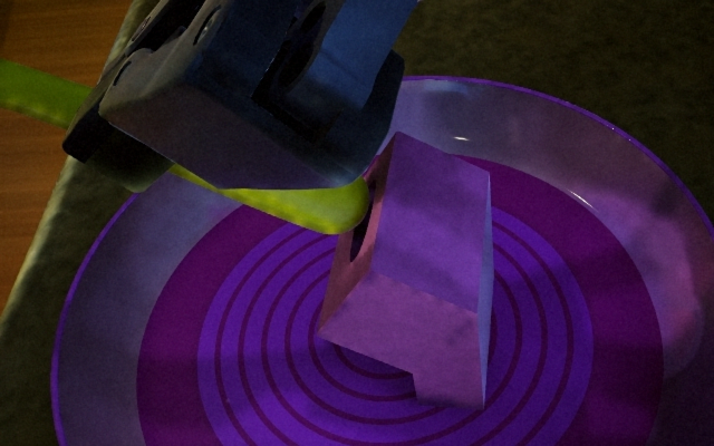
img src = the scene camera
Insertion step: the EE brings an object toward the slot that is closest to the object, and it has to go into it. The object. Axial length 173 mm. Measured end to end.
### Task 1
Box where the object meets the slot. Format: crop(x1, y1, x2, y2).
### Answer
crop(250, 110, 420, 280)
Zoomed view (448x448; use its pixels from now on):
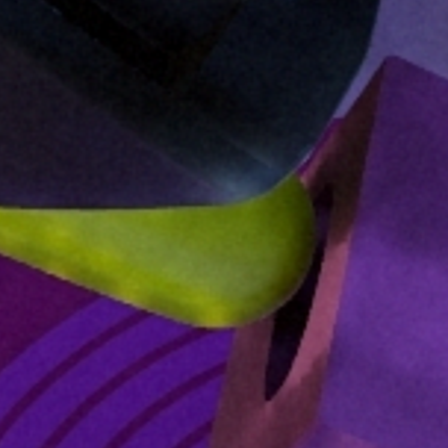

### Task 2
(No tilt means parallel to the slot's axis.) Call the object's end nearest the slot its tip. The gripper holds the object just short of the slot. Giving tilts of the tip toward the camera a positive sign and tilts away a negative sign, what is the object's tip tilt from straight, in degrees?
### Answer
+6°

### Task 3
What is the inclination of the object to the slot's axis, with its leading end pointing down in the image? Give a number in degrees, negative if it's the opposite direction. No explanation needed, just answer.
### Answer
-4

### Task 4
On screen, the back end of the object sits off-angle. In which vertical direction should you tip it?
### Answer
Up

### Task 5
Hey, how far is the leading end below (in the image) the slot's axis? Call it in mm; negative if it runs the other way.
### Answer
-3

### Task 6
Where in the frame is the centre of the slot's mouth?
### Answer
(298, 289)

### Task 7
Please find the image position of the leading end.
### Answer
(312, 258)

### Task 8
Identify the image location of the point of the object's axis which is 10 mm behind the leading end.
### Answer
(213, 224)

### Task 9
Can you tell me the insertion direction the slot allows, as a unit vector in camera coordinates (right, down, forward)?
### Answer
[0.90, 0.38, 0.22]

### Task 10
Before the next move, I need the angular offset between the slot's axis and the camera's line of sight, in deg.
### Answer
77°

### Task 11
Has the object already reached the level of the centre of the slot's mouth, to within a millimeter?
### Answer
yes

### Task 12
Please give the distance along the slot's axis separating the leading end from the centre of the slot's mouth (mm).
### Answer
0 mm

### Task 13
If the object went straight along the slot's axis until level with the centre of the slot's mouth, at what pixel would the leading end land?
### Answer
(314, 258)

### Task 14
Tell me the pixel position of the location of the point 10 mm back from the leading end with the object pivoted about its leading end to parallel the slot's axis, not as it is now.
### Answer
(217, 217)
